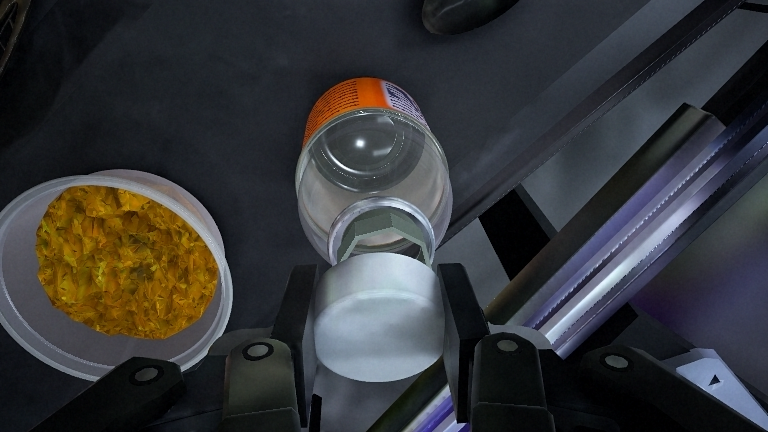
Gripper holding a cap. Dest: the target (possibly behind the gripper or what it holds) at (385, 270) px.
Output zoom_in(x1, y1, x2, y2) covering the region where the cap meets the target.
zoom_in(240, 180, 470, 410)
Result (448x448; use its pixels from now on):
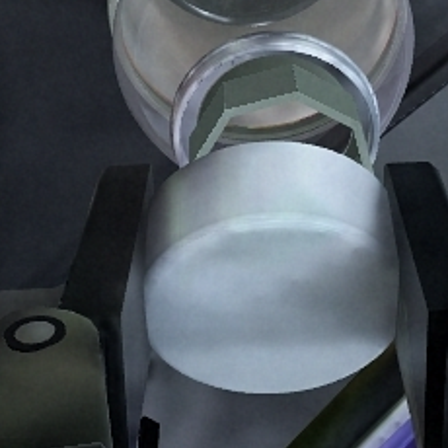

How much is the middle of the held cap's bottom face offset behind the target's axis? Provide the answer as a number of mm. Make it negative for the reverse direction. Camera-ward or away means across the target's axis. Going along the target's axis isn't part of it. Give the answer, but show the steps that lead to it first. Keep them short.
Leading end at (269, 234), target at (283, 176)
Gap along the axis ≈ 23.0 mm
Pushed straight on, it lands at (260, 152)
Its miss has a component of 26.1 px toward the viewer
Scale that way ≈ 5.72 px/mm
Offset = 26.1 / 5.72 = 4.6 mm
Answer: -4.6

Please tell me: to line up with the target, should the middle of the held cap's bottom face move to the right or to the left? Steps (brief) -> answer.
Leading end at (269, 234), target at (283, 176)
Gap along the axis ≈ 23.0 mm
Pushed straight on, it lands at (260, 152)
Its miss has a component of 20.0 px to the left
Scale that way ≈ 6.54 px/mm
Offset = 20.0 / 6.54 = 3.1 mm
Answer: Right

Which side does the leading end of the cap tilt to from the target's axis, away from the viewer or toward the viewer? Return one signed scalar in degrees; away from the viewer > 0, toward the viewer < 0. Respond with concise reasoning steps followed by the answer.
Leading end at (269, 234)
10 mm back along its center line: (273, 293)
If it were straight, that would be at (273, 278)
The difference has a component of 16.8 px away from the viewer
At about 6.57 px/mm, that's 16.8 / 6.57 = 2.6 mm
Its rear end leans asin(2.6 / 10) = 15° that way, so its leading end points toward the viewer
Answer: -15

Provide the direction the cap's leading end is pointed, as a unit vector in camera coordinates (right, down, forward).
[-0.05, -0.63, 0.77]
